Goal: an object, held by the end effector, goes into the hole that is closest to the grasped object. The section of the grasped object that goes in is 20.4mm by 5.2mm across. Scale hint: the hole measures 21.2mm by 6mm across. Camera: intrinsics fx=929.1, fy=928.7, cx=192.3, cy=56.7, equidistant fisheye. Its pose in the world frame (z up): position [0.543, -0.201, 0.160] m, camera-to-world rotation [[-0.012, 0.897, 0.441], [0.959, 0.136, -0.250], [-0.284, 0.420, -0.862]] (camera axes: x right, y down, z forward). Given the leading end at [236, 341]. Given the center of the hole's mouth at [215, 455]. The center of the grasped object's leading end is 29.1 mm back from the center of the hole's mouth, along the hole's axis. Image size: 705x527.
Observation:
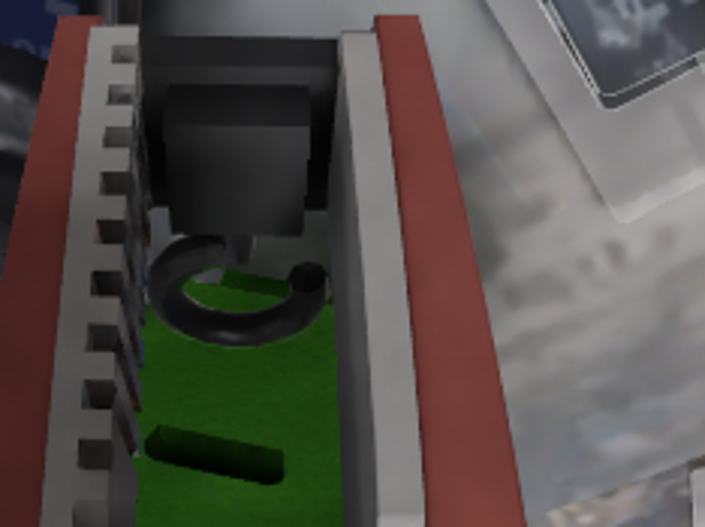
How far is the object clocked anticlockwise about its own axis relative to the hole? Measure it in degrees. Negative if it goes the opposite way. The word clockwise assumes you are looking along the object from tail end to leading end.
13
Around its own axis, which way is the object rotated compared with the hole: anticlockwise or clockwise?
anticlockwise
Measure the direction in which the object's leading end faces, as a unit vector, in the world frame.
[0.97, -0.03, -0.24]
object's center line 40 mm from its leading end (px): [238, 87]
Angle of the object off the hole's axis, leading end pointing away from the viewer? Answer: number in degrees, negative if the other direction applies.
2
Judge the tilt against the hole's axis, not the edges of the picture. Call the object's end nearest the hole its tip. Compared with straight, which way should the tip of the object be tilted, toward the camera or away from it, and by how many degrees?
Toward the camera, 2°
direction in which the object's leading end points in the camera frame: [0.03, 0.77, 0.64]
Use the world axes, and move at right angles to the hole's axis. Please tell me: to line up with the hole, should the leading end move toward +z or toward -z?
+z
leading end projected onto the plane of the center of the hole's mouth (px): [238, 454]
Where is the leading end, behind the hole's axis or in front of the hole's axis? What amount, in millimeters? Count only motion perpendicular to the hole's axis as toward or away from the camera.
in front, 0.1 mm
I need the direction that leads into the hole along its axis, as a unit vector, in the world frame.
[0.98, 0.00, -0.21]
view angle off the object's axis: 33 deg
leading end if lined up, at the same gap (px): [208, 341]
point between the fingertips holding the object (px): [238, 90]
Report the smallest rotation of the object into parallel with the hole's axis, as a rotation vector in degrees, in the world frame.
[0, -2, 2]
